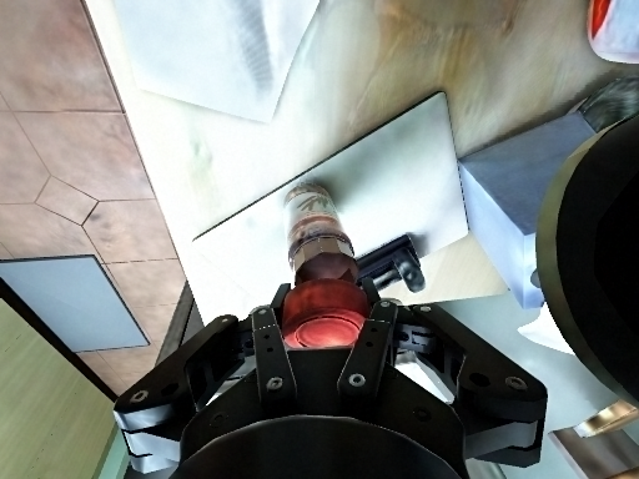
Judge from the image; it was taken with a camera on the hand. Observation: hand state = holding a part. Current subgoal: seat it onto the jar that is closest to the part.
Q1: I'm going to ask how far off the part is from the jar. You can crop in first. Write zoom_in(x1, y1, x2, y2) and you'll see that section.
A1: zoom_in(220, 200, 380, 360)
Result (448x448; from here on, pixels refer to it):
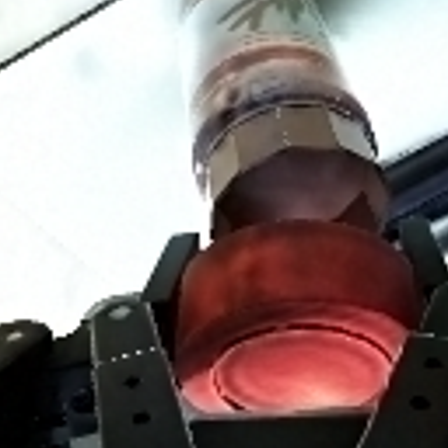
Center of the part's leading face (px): [298, 297]
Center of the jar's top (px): [302, 217]
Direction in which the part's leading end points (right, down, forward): [-0.01, -0.63, 0.78]
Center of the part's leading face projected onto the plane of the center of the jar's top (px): [281, 226]

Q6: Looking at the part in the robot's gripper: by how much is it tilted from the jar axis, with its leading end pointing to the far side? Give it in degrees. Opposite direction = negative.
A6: -1.5
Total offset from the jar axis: 0.60 cm
